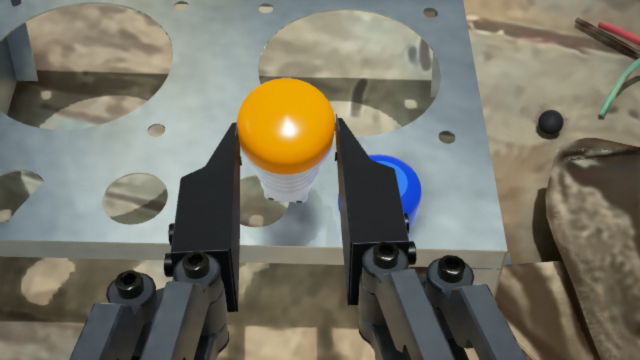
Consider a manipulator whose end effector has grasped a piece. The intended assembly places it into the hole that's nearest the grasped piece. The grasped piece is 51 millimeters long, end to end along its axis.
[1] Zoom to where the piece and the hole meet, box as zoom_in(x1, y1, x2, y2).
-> zoom_in(110, 10, 380, 280)
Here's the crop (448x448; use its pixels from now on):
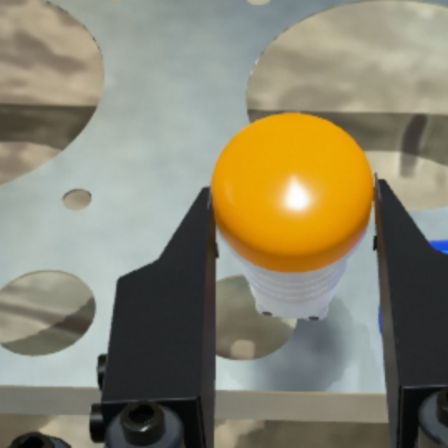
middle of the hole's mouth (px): (243, 316)
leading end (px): (293, 294)
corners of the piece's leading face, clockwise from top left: (263, 266), (330, 272), (325, 324), (256, 317)
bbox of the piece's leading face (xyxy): [256, 266, 330, 324]
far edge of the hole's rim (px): (242, 274)
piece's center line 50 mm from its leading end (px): (292, 174)
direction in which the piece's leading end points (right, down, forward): [-0.04, 0.40, 0.91]
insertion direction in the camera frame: [-0.03, 0.61, 0.79]
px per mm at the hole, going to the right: 5.0
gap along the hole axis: 3.1 mm
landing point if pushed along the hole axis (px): (294, 303)
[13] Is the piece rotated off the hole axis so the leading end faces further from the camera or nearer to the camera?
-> further
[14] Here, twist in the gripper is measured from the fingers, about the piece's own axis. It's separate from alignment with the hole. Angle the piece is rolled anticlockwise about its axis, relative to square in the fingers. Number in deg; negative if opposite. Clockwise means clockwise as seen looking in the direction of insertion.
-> -8
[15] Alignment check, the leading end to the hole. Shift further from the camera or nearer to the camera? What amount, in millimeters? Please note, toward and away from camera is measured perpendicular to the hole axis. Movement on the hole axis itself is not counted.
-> nearer, 2.5 mm
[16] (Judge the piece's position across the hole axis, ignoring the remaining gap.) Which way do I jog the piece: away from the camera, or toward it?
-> toward
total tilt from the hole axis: 14°
